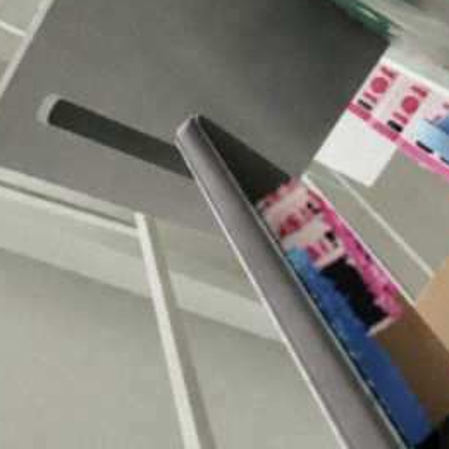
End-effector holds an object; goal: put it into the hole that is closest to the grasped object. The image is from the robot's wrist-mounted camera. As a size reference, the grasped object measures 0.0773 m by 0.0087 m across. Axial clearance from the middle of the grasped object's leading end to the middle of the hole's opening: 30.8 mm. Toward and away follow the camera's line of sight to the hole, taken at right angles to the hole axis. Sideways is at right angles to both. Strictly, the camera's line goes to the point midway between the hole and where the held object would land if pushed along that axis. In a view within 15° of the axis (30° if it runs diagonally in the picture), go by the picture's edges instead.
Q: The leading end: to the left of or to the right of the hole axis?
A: right
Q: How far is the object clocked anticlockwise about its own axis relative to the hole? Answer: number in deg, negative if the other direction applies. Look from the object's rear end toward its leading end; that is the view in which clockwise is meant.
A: -11
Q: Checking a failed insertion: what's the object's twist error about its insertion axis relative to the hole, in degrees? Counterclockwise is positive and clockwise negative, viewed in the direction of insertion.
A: -11°
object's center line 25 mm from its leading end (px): [297, 222]
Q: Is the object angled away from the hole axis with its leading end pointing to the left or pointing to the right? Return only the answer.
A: left
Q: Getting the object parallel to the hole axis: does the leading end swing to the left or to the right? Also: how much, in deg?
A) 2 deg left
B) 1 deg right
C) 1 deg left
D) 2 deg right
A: D
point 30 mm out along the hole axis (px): [173, 198]
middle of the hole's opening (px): [157, 152]
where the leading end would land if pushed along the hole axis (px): [229, 126]
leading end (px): [257, 167]
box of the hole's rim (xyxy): [44, 96, 249, 196]
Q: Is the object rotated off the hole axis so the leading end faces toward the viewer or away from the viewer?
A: toward
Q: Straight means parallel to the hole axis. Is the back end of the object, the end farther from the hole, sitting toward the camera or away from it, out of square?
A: Away from it
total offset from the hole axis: 28 mm
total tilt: 12 deg
